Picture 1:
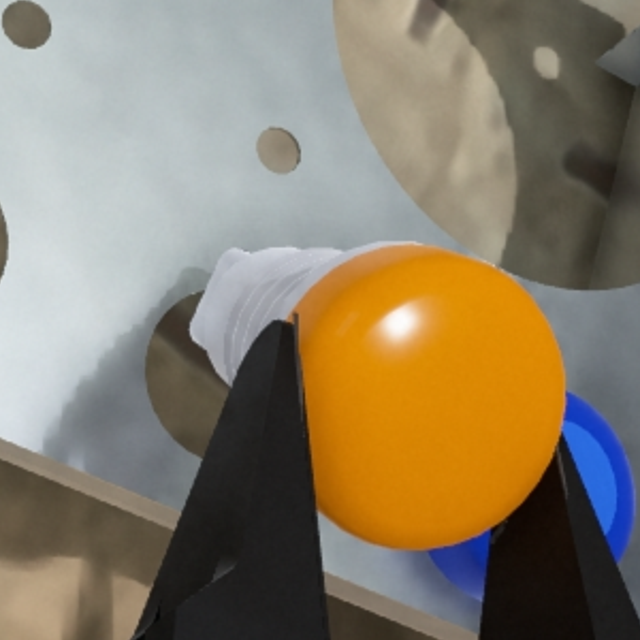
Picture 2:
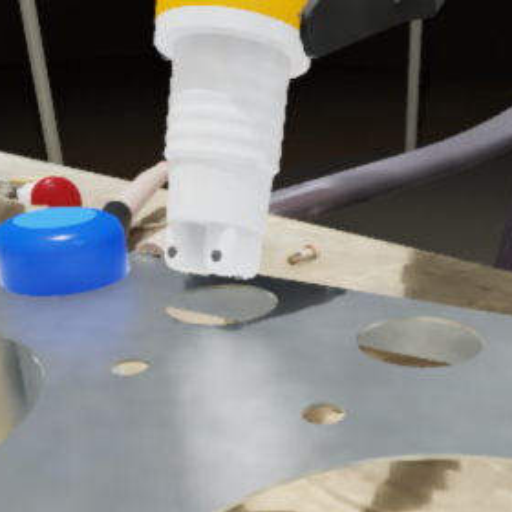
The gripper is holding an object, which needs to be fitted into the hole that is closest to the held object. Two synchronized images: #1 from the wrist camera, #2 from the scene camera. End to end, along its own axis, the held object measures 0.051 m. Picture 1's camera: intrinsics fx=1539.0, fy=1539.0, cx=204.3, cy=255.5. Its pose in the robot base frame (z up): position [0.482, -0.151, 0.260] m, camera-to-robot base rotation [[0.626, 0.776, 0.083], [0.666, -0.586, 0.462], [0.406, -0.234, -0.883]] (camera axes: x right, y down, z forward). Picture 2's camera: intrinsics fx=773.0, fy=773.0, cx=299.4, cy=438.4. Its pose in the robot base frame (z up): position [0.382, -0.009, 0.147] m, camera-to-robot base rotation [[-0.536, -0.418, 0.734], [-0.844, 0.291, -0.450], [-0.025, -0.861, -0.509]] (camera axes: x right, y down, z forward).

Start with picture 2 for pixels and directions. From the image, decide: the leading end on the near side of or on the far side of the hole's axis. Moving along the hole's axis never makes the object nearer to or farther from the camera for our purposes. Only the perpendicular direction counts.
Near side
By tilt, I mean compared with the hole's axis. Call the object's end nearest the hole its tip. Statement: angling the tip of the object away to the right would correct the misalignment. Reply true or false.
true
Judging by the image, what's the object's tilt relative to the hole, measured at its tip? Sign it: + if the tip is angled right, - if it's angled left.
-11°
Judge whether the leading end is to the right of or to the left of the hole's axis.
Left
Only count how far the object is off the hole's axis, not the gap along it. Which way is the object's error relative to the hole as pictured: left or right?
Left
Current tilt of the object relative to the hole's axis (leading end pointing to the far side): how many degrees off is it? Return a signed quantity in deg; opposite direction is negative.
-20
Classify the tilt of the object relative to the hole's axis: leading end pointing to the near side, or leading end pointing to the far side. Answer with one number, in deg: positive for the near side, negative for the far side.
20
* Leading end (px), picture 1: (252, 310)
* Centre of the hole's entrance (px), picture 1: (228, 375)
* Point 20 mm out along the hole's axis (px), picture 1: (304, 345)
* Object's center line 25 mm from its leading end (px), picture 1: (335, 354)
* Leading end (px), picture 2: (211, 275)
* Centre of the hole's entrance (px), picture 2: (221, 303)
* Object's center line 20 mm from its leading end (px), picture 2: (222, 161)
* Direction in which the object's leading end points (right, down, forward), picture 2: [-0.12, 0.98, 0.16]
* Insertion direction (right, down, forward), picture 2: [0.03, 0.86, 0.51]
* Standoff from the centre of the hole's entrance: 7.7 mm
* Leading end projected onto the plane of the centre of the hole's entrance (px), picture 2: (214, 315)
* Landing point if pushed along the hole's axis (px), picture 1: (224, 323)
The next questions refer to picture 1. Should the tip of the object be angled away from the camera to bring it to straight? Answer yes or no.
no
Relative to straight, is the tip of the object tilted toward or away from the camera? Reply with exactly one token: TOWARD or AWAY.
AWAY
